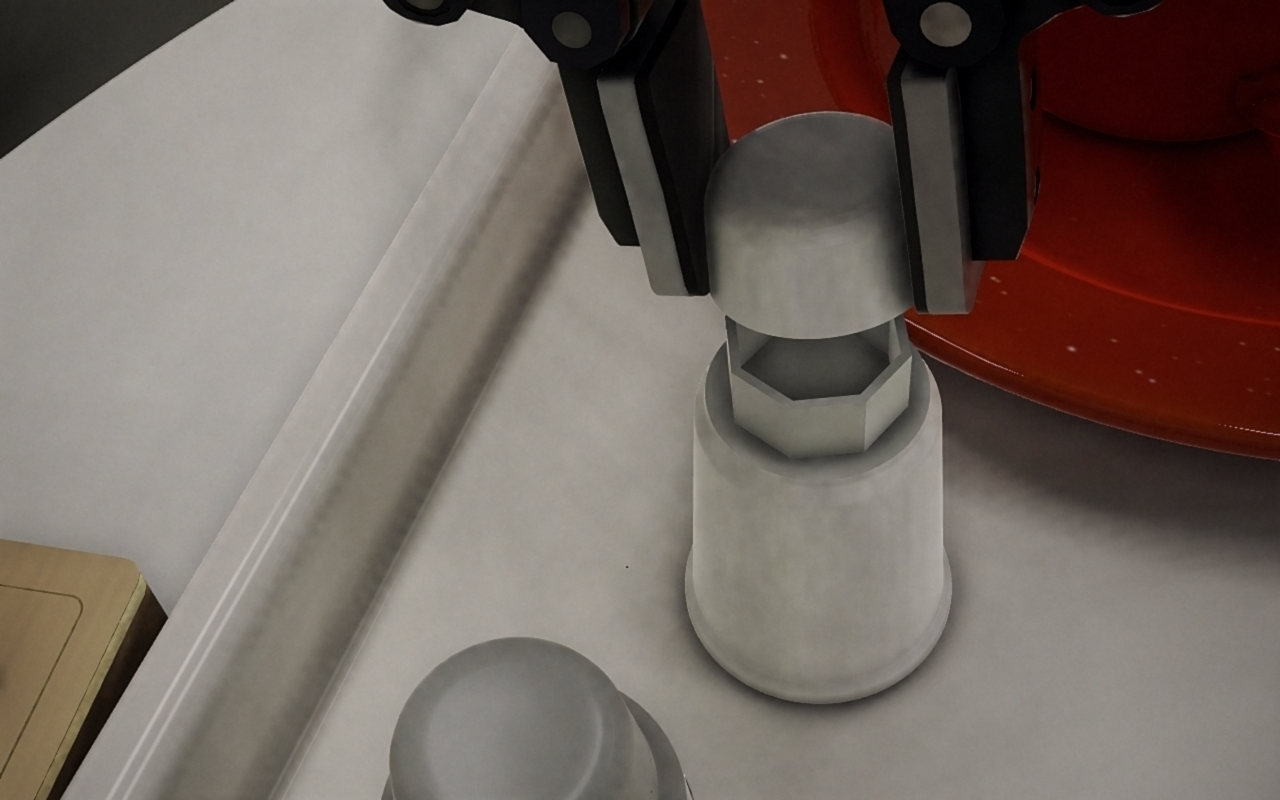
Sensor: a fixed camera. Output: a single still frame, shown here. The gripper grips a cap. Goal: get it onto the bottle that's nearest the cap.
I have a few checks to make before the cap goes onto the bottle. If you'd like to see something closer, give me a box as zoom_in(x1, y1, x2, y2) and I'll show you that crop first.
zoom_in(630, 120, 1010, 500)
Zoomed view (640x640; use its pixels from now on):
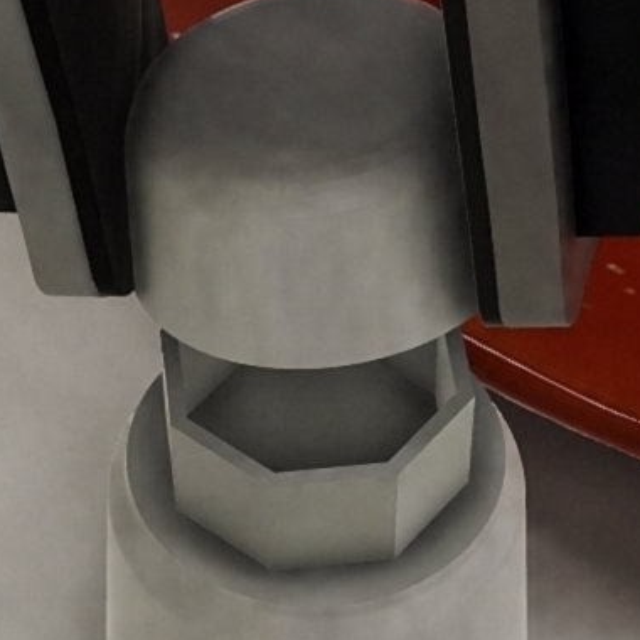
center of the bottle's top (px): [314, 362]
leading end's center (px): [327, 236]
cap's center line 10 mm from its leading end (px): [312, 135]
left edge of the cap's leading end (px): [129, 256]
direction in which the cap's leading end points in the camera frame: [0.19, 0.73, 0.66]
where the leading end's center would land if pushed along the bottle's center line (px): [327, 316]

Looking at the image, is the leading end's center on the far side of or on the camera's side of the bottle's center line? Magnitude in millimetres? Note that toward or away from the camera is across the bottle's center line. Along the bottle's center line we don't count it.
far side, 5.0 mm

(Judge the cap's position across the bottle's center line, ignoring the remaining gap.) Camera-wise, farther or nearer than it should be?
Farther

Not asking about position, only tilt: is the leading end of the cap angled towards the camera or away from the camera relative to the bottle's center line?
towards

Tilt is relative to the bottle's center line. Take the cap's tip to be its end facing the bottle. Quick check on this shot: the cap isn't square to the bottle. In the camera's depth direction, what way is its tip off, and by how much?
Toward the camera, 9°

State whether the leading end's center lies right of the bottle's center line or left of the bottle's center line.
right

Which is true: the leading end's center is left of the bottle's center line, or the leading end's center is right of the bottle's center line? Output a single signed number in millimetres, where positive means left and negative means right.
-1.1

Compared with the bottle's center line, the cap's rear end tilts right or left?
left
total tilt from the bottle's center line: 12 degrees
